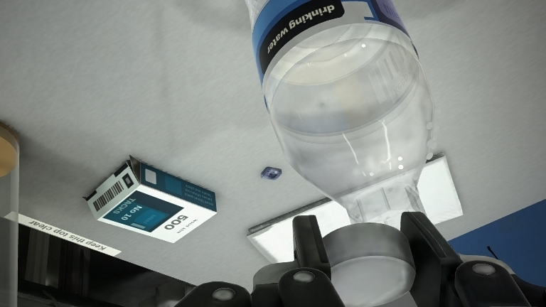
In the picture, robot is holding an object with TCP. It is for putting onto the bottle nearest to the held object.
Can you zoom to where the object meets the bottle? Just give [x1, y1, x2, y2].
[200, 37, 470, 307]
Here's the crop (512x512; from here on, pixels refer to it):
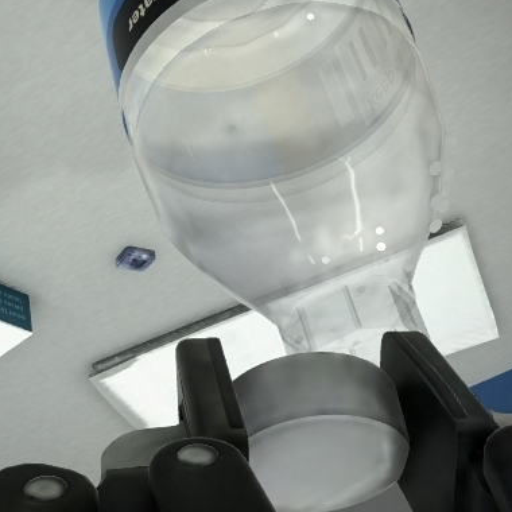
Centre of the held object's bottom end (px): (304, 404)
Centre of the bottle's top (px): (362, 358)
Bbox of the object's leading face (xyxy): [213, 348, 396, 453]
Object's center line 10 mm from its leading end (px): (314, 458)
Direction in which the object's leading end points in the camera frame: [-0.05, -0.71, 0.70]
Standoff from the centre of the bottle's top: 9.1 mm
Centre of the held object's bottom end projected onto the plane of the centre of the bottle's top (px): (289, 355)
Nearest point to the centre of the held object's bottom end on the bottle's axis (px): (378, 405)
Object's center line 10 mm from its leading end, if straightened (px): (321, 461)
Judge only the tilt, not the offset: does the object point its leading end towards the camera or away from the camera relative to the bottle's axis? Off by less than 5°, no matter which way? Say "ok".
Away
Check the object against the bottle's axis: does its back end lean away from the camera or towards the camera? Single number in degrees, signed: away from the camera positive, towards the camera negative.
-9
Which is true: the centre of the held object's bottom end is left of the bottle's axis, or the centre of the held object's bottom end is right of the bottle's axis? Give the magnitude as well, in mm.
Left, 11.5 mm
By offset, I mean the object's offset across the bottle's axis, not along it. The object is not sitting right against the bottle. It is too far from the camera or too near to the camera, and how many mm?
Too near to the camera, by 8.9 mm.
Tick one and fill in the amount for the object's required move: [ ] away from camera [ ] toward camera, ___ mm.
Away from camera, 8.9 mm
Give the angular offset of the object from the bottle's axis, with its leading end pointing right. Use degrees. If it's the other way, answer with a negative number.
5
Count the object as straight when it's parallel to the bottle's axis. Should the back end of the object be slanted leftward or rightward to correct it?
It should be slanted rightward.
